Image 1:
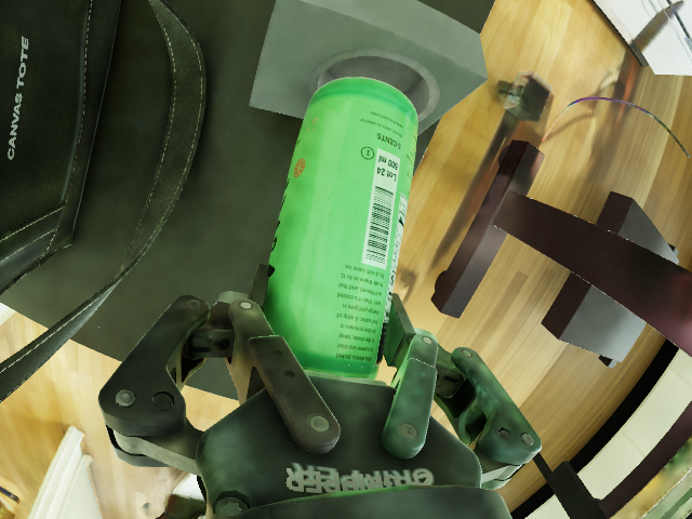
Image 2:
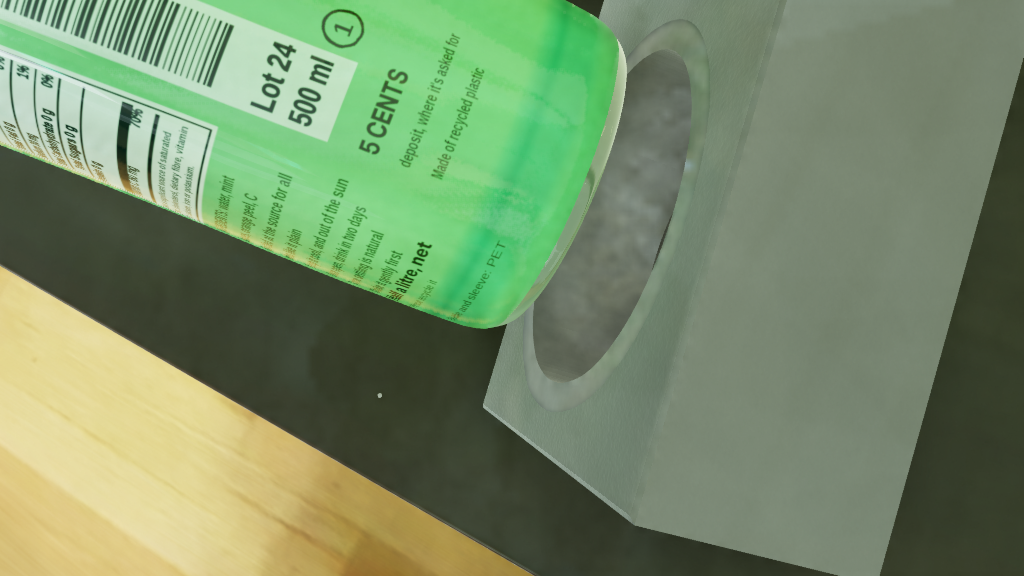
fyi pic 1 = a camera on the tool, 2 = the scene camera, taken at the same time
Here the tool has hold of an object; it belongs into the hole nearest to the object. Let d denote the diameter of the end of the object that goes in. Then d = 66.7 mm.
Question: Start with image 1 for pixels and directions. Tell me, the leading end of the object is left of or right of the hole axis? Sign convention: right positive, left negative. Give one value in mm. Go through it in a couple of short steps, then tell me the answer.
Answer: Leading end at [364, 107], hole at [373, 95]
Gap along the axis ≈ 8.7 mm
Pushed straight in, it lands at [365, 97]
Its miss has a component of 7.3 px left
Scale that way ≈ 1.62 px/mm
Offset = 7.3 / 1.62 = 4.5 mm
Answer: -4.5
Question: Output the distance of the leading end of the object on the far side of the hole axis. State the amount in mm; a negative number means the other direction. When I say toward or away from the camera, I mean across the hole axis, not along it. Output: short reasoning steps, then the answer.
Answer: Image 1: leading end at [364, 107], hole at [373, 95]
Image 2: leading end at [560, 189], hole at [601, 217]
Let g be the gap along the axis, d the offset away from image 1's camera, and s the offset to the right in image 1
s ≈ -4.5 mm
In image 1 it looks 8.2 mm out along the axis: 0.77 g + 0.64 d + 0.01 s = 8.2
In image 2 it looks 9.6 mm out along the axis: 0.95 g + 0.27 d - 0.16 s = 9.6
Solving: g = 8.6 mm, d = 2.5 mm
Answer: 2.5
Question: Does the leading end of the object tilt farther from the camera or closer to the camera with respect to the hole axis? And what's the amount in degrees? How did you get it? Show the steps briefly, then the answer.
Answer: If it were straight, the object would be seen about 53° from end-on
It's seen about 53° from end-on
Its back end leans 53 - 53 = 0°
Answer: 0°
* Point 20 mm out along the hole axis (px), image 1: [371, 120]
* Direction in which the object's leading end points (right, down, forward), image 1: [0.18, -0.97, 0.19]
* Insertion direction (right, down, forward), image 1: [0.10, -0.98, 0.20]
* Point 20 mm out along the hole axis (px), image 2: [509, 185]
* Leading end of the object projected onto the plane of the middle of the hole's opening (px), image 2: [598, 202]
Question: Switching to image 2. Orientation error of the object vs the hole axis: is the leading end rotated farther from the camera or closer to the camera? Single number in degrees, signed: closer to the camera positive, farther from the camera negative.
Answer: 3
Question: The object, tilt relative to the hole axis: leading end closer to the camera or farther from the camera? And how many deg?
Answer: Closer, 3°
